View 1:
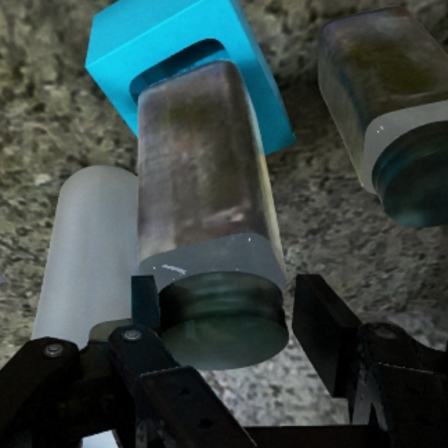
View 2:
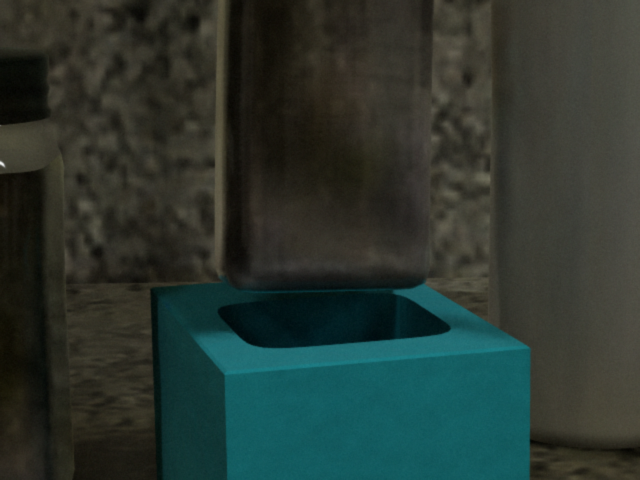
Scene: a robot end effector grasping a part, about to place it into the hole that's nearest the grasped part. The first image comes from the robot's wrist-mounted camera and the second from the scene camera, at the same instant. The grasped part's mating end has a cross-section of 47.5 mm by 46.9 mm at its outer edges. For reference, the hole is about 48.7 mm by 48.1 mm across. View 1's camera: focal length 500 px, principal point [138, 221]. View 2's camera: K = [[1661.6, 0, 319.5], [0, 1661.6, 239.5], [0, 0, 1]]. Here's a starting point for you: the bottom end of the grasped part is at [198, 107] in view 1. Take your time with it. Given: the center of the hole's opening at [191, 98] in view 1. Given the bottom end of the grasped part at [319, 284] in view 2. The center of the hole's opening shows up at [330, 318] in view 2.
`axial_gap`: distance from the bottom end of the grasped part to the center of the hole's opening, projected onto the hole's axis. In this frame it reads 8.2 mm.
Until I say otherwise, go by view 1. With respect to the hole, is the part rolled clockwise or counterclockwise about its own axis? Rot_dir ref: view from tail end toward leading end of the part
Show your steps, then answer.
Across its leading end, its midline runs from [153, 124] to [246, 90]
Matched to the hole, that would run from [155, 127] to [244, 86]
So it's rolled about 6° clockwise
Answer: Clockwise
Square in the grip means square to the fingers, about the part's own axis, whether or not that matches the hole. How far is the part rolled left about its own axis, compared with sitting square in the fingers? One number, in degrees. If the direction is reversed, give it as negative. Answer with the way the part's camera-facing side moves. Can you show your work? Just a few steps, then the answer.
Across its leading end, its midline runs from [153, 124] to [246, 90]
Square in the fingers, that would run from [149, 107] to [247, 107]
So it's rolled about 26° left
Answer: +26
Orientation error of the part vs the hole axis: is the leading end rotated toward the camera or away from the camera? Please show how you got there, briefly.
Leading end at [198, 107]
50 mm back along its center line: [209, 190]
If it were straight, that would be at [207, 178]
The difference has a component of 12.2 px away from the camera
At about 1.88 px/mm, that's 12.2 / 1.88 = 6.5 mm
Its tail end leans asin(6.5 / 50) = 7° that way, so its leading end points toward the camera
Answer: Toward
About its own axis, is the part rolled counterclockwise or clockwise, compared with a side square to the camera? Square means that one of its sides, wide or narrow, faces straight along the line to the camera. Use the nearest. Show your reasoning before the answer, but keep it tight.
Across its leading end, its midline runs from [153, 124] to [246, 90]
Square to the camera, that would run from [149, 115] to [248, 99]
So it's rolled about 14° counterclockwise
Answer: Counterclockwise
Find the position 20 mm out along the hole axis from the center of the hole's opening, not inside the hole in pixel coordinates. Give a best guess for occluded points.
[194, 123]
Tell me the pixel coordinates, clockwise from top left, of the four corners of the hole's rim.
[120, 83], [217, 30], [259, 113], [170, 154]
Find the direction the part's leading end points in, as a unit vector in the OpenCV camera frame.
[-0.02, -0.80, 0.60]
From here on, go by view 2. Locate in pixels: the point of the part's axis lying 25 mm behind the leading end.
[318, 177]
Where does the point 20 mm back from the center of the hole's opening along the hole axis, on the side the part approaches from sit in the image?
[329, 235]
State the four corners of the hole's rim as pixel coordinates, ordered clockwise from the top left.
[208, 305], [397, 290], [464, 333], [253, 351]
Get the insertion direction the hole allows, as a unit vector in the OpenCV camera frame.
[0.02, 0.98, 0.18]
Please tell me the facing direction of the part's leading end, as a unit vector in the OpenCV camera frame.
[0.01, 1.00, 0.05]
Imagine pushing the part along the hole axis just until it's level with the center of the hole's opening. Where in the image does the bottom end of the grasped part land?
[319, 318]
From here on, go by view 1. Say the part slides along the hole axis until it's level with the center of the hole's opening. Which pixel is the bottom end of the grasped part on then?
[197, 98]
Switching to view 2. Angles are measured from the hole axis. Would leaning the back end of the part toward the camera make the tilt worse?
No
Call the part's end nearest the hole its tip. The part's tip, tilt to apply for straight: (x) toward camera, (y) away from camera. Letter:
y
